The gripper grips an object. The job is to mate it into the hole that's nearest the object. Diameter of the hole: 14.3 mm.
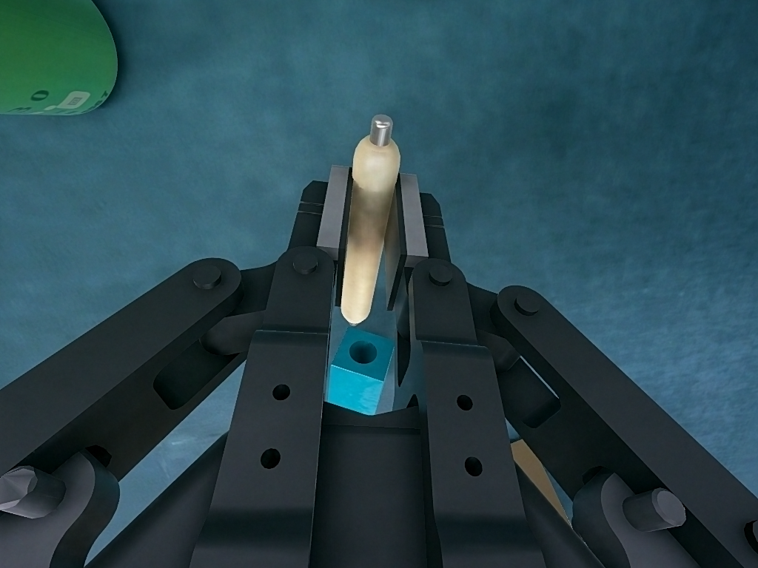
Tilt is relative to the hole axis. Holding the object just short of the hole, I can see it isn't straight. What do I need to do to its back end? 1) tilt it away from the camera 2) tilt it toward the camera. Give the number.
1
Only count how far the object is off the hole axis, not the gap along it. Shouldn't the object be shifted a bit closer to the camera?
No
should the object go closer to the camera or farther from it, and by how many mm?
farther from the camera, 2.9 mm
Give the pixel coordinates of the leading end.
[353, 323]
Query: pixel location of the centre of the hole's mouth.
[363, 351]
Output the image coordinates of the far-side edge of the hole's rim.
[364, 340]
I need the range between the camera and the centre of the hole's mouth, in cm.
18.9 cm
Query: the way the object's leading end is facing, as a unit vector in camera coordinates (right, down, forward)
[-0.13, 0.60, 0.79]
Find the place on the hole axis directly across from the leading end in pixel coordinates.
[368, 321]
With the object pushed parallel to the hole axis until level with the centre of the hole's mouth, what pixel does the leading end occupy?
[349, 354]
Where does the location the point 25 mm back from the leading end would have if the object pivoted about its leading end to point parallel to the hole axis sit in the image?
[358, 284]
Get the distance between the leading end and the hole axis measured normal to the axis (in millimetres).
7.5
